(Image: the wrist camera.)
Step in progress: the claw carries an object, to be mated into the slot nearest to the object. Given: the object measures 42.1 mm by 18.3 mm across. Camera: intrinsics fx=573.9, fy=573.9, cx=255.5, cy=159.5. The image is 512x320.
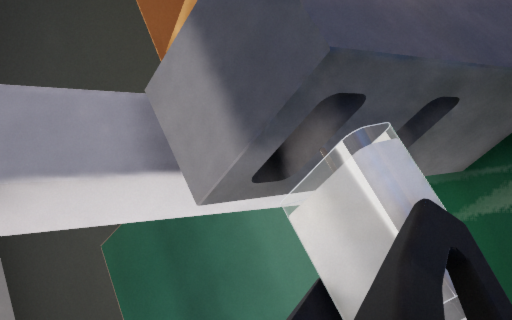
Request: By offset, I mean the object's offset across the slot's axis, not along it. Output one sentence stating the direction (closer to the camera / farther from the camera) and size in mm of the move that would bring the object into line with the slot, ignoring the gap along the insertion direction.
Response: Move it 1.2 mm farther from the camera.

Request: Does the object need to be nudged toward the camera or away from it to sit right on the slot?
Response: Away from it

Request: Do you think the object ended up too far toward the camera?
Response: Yes

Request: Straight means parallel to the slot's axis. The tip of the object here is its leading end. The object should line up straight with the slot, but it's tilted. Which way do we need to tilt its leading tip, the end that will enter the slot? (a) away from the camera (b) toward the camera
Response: a

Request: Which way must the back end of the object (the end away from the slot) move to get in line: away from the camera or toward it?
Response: Toward it

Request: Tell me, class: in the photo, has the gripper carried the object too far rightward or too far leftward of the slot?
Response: It has carried it too far rightward.

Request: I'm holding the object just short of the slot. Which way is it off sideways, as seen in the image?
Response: Right.

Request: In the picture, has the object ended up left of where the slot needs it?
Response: No
